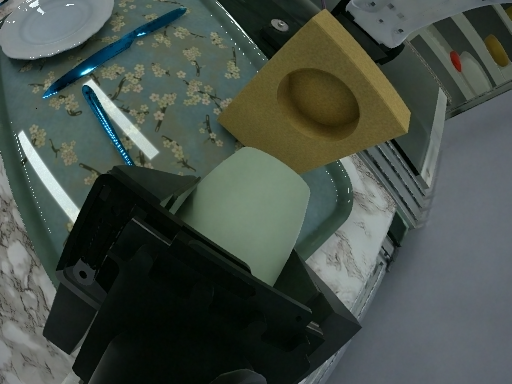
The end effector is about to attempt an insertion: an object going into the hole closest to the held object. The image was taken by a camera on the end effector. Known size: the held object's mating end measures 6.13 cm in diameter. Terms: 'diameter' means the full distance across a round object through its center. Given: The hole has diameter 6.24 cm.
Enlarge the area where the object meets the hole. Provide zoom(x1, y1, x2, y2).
zoom(170, 0, 430, 260)
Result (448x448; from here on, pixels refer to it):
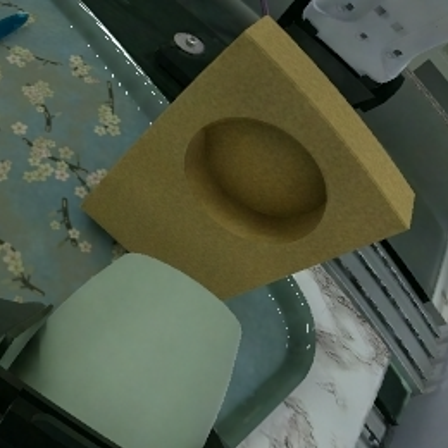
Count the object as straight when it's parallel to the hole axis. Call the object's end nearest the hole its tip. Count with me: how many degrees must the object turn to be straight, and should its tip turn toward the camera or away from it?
19 degrees, away from the camera.
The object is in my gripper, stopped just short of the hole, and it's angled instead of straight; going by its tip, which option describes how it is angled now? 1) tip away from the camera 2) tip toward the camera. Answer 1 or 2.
2
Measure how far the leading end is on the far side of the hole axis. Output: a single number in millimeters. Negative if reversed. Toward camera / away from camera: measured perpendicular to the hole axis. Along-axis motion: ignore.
10
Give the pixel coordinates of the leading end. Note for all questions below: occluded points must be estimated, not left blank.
x=182, y=295
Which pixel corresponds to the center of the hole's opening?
x=252, y=185
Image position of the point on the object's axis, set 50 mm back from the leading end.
x=101, y=415
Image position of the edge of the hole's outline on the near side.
x=286, y=132
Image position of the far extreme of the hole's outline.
x=224, y=228
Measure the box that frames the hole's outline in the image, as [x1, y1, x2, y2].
[184, 117, 326, 244]
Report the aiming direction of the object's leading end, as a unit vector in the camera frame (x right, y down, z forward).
[0.55, -0.82, 0.14]
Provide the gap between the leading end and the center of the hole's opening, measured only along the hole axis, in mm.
57 mm
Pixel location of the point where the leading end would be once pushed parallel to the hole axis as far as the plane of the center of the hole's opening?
x=243, y=200
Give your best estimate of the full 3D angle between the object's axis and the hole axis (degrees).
19°
